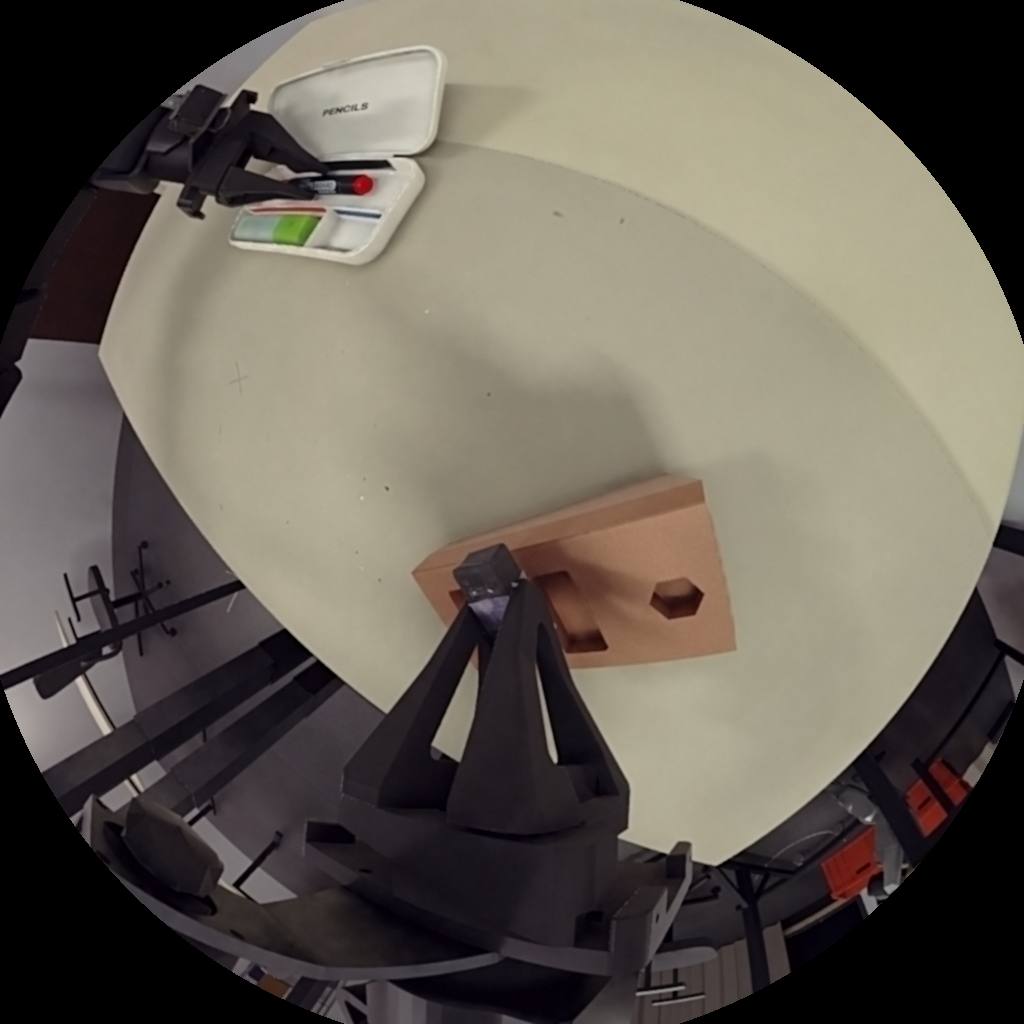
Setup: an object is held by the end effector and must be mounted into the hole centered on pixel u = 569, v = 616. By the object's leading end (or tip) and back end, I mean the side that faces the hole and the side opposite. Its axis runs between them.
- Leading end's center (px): (513, 592)
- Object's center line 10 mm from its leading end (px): (504, 610)
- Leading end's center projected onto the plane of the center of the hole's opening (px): (528, 569)
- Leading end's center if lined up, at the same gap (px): (558, 641)
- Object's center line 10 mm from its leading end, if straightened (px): (502, 610)
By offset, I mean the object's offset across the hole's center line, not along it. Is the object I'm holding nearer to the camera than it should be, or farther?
It's nearer than it should be.
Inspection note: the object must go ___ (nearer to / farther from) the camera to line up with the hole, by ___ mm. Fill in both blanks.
Farther from, 13.1 mm
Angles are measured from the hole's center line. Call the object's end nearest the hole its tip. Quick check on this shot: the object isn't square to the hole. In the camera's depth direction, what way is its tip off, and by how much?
Away from the camera, 3.4°
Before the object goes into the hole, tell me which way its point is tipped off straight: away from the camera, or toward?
Away
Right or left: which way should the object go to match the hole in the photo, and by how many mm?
Right, 22.9 mm
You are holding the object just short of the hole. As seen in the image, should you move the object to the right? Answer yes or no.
Yes
